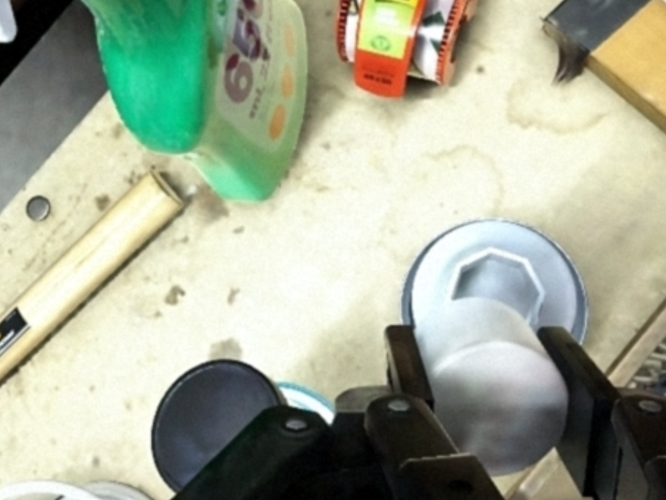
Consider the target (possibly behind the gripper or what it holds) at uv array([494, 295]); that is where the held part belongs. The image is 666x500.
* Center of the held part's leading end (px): (470, 357)
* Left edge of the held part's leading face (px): (404, 363)
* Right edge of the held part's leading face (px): (536, 352)
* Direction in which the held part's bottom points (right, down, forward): [0.00, -0.29, 0.96]
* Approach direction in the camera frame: [0.21, 0.13, 0.97]
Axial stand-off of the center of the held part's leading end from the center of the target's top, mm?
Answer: Unclear when looking along the axis: roughly 11 to 32 mm. A look from the side would settle it.
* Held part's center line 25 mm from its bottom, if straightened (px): (469, 362)
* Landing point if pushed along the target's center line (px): (471, 354)
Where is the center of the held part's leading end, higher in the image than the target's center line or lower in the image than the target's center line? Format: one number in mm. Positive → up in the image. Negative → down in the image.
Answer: -16.3
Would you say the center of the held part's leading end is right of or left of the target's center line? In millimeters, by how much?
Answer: Left, 6.7 mm
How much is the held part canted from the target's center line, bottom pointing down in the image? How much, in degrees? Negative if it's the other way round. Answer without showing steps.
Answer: -24.7
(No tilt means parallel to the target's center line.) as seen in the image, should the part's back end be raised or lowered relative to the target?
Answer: it should be raised.
